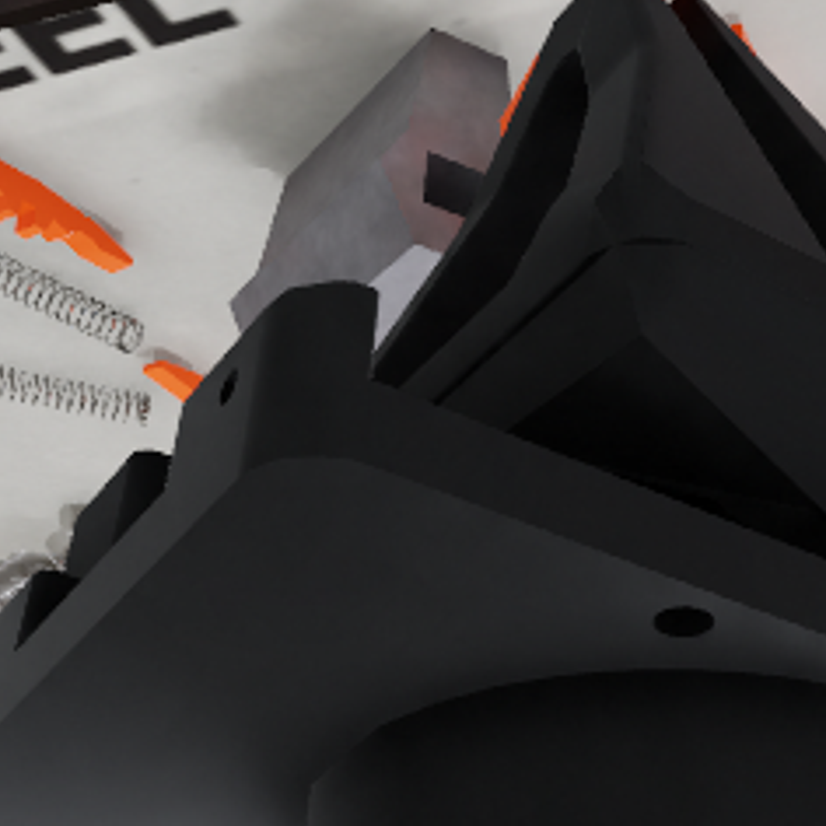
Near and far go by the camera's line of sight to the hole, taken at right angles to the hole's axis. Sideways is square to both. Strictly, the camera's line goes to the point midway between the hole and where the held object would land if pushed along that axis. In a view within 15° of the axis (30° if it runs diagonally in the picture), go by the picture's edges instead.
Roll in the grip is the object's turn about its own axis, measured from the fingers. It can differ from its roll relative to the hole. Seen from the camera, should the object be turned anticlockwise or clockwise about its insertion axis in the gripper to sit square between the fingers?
Clockwise
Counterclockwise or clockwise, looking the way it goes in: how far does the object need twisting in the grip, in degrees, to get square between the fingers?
clockwise, 10 degrees
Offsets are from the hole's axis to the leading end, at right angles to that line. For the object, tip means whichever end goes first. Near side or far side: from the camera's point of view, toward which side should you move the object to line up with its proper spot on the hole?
Far side
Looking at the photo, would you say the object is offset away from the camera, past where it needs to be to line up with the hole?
No
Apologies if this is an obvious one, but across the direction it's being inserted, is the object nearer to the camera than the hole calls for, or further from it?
nearer
